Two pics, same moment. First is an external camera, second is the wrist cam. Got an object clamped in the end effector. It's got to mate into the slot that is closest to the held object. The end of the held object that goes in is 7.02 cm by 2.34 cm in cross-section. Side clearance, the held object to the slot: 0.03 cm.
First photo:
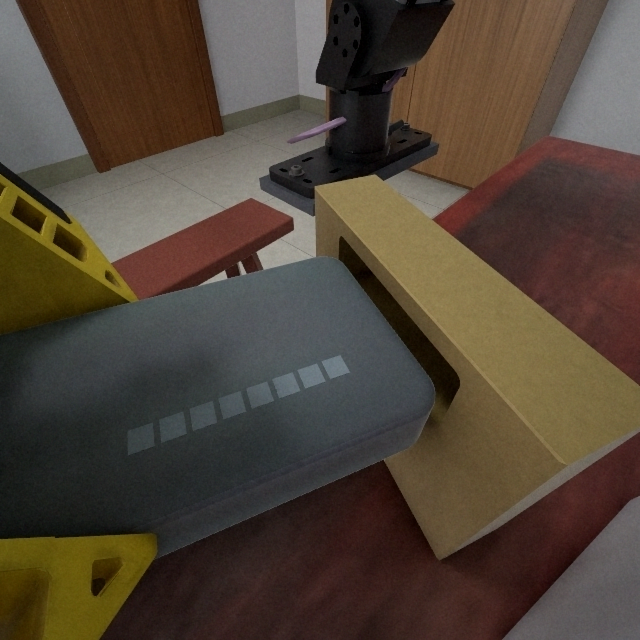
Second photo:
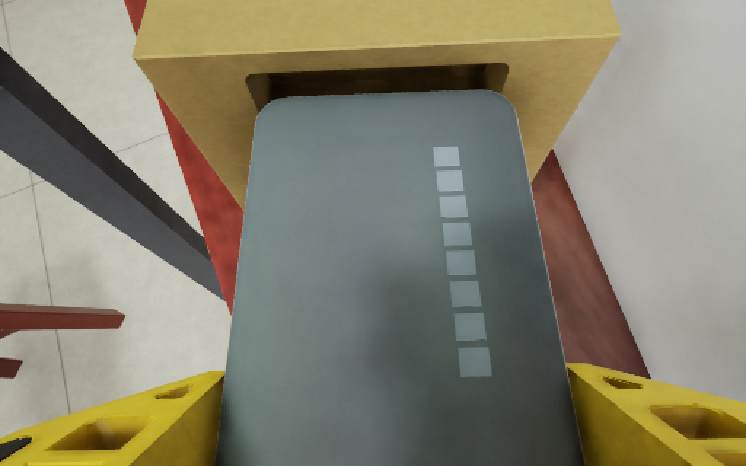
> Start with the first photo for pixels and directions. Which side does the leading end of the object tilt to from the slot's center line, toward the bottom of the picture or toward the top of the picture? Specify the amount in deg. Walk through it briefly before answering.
Leading end at (377, 333)
50 mm back along its center line: (230, 381)
If it were straight, that would be at (230, 382)
The difference has a component of 1.1 px toward the top of the picture
At about 3.36 px/mm, that's 1.1 / 3.36 = 0.3 mm
Its tail end leans asin(0.3 / 50) = 0° that way
So: 0°
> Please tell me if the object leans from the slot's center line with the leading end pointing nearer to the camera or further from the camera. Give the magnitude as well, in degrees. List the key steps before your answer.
If it were straight, the object would be seen about 67° from end-on
It's seen about 66° from end-on
Its tail end leans 67 - 66 = 1° nearer to the camera, so its leading end points further from the camera
So: 1° further
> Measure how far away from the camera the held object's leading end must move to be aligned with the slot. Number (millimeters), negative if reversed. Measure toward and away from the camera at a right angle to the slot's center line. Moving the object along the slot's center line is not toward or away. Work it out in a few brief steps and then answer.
The first photo: leading end at (377, 333), slot at (382, 317)
The second photo: leading end at (384, 116), slot at (377, 99)
Let g be the gap along the axis, d the offset away from the first photo's camera, and s the offset downward in the first photo
s ≈ 4.3 mm
In the first photo it looks 3.2 mm out along the axis: 0.91 g + 0.42 d - 0.01 s = 3.2
In the second photo it looks 1.9 mm across the axis (right is positive): -0.6 d + 0.8 s = 1.9
Solving: g = 2.4 mm, d = 2.6 mm
So: -2.6
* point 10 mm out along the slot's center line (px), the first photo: (356, 326)
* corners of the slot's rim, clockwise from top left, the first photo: (339, 232), (463, 380), (438, 426), (337, 282)
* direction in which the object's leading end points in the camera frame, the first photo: [0.93, -0.28, 0.26]
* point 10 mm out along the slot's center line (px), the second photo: (378, 128)
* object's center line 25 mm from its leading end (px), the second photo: (386, 190)
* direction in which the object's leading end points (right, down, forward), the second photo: [-0.02, -0.91, 0.40]
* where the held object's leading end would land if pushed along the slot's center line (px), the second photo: (383, 110)
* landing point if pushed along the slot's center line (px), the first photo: (384, 331)
